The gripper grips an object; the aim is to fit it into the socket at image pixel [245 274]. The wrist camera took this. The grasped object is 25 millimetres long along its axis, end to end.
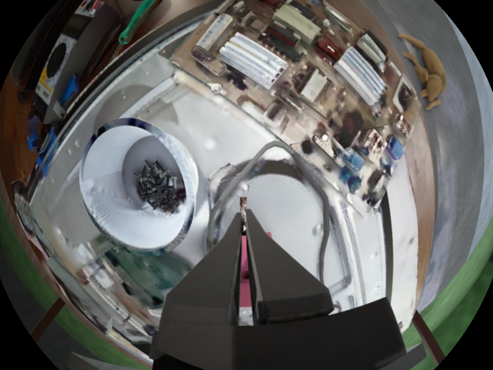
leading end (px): (244, 234)
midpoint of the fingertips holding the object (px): (243, 217)
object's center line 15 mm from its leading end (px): (243, 212)
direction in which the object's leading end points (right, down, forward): [0.03, 0.99, 0.16]
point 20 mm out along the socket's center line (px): (244, 252)
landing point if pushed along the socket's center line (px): (245, 267)

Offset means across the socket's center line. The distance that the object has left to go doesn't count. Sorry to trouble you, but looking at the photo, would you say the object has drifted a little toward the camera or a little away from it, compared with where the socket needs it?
away

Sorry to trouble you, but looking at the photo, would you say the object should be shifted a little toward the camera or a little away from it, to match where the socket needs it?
toward

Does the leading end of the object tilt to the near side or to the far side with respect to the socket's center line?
near side

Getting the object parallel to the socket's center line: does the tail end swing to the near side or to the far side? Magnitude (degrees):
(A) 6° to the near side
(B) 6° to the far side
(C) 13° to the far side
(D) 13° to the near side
A
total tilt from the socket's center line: 6°
